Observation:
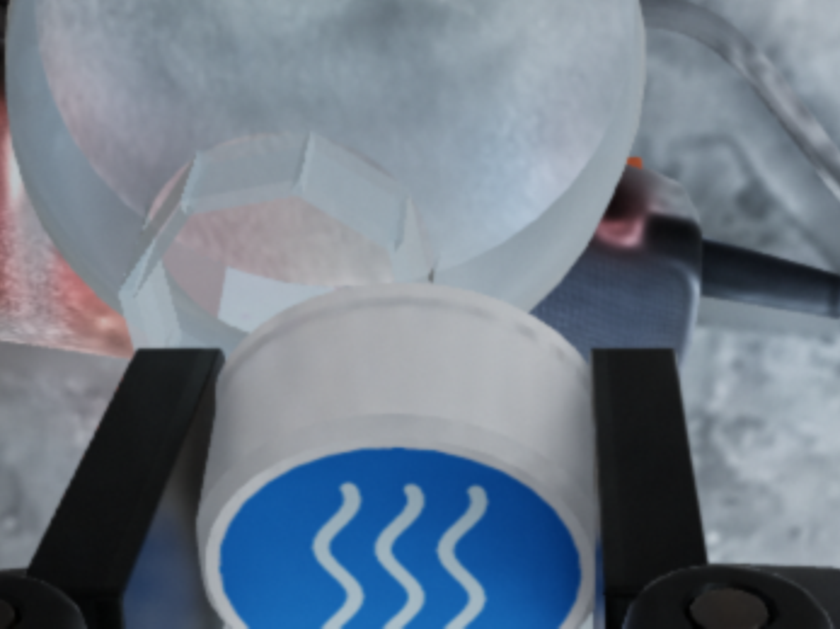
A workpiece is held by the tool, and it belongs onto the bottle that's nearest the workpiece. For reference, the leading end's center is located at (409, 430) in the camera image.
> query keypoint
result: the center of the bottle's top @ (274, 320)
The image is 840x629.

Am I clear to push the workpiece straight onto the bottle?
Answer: Not yet. Swing the workpiece's back end 15° toward the camera, pivoting on its leading end. Move the workpiece 12.2 mm left and 1.7 mm toward the camera. Then guide it straight on.
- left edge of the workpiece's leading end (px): (208, 406)
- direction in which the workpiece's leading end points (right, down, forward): [0.01, -0.54, 0.84]
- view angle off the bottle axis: 29°
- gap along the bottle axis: 11.4 mm
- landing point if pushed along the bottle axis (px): (415, 358)
